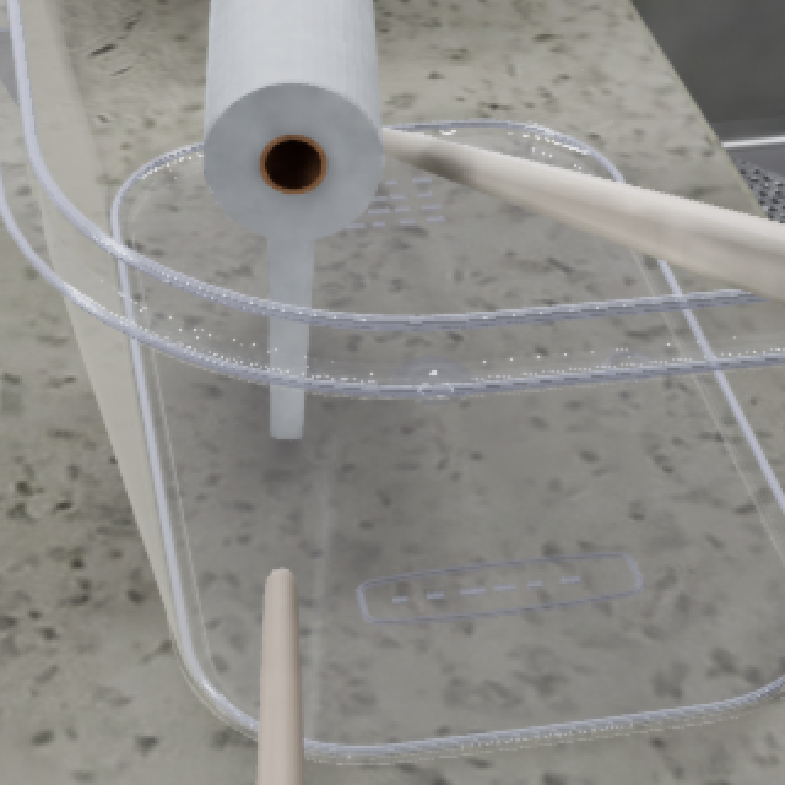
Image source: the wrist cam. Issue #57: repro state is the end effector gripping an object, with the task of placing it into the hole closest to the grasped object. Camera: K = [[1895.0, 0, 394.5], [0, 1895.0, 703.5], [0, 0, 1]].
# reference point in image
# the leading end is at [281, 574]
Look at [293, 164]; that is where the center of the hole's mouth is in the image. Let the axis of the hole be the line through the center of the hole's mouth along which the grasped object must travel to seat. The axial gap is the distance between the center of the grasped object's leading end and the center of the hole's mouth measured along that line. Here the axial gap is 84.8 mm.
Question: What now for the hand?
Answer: Move the object 1.6 mm right and 2.2 mm away from the camera. Then push it straight in.
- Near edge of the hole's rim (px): [293, 139]
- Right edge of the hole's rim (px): [321, 165]
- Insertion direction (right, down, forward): [-0.04, -0.73, 0.68]
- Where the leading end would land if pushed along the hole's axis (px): [281, 150]
